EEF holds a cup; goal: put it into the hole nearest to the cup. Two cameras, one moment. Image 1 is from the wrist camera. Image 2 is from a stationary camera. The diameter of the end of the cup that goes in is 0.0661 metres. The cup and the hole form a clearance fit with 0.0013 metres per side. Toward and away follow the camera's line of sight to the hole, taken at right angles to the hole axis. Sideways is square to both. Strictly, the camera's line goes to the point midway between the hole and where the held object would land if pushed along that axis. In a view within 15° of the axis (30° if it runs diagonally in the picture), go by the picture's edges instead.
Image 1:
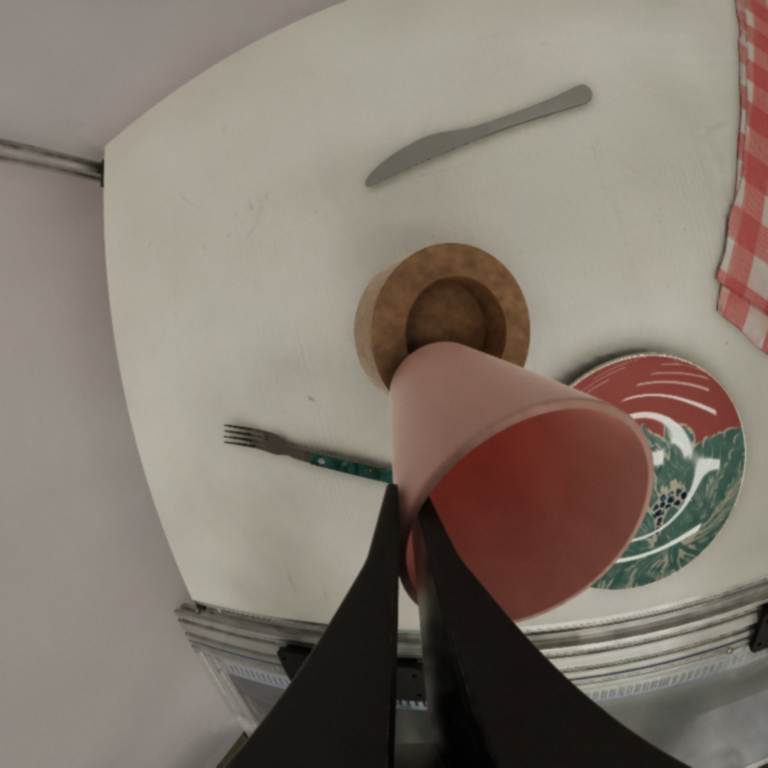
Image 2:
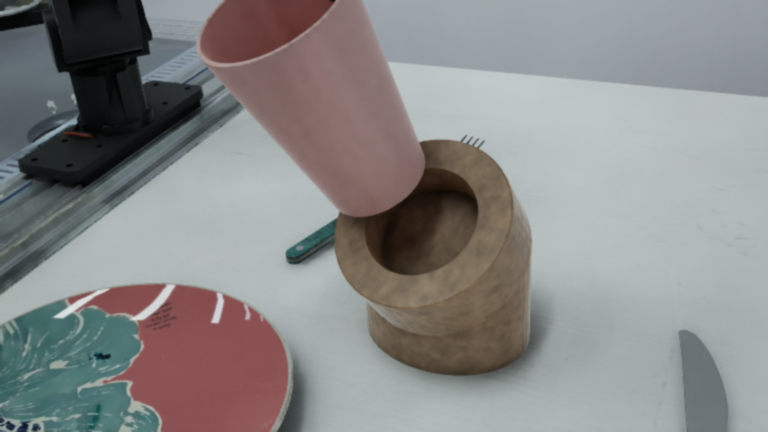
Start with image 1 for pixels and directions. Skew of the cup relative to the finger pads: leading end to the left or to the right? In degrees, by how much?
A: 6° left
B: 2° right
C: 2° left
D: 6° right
A
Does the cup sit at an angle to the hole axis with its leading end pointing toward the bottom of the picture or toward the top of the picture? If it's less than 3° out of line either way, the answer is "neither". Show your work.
Leading end at [441, 392]
50 mm back along its center line: [467, 429]
If it were straight, that would be at [487, 412]
The difference has a component of 21.1 px toward the bottom of the picture
At about 2.16 px/mm, that's 21.1 / 2.16 = 9.8 mm
Its rear end leans asin(9.8 / 50) = 11° that way, so its leading end points toward the top of the picture
Answer: Up
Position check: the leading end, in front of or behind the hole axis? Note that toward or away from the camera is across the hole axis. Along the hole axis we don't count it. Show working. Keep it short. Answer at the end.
Image 1: leading end at [441, 392], hole at [459, 333]
Image 2: leading end at [378, 178], hole at [420, 220]
Let g be the gap along the axis, d the offset away from image 1's camera, and s the offset downward in image 1
s ≈ 36.2 mm
In image 1 it looks -7.1 mm out along the axis: 0.47 g + 0.87 d - 0.14 s = -7.1
In image 2 it looks 34.1 mm out along the axis: 0.57 g - 0.25 d + 0.78 s = 34.1
Solving: g = 7.5 mm, d = -6.4 mm
Answer: In front
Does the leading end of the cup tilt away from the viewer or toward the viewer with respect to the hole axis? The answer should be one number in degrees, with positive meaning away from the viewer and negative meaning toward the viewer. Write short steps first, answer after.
Leading end at [441, 392]
50 mm back along its center line: [467, 429]
If it were straight, that would be at [487, 412]
The difference has a component of 13.1 px toward the viewer
At about 1.8 px/mm, that's 13.1 / 1.8 = 7.3 mm
Its rear end leans asin(7.3 / 50) = 8° that way, so its leading end points away from the viewer
Answer: +8
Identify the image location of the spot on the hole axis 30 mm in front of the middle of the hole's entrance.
[486, 336]
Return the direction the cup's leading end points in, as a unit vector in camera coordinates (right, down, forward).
[-0.11, -0.32, 0.94]
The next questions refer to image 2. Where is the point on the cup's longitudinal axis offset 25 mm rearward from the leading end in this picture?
[360, 149]
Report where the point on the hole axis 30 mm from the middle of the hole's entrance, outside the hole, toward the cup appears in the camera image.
[401, 194]
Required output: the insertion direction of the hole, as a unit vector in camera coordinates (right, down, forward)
[0.38, 0.46, 0.80]
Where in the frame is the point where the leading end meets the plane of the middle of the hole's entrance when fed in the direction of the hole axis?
[383, 185]
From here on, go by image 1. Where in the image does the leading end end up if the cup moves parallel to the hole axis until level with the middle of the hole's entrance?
[436, 390]
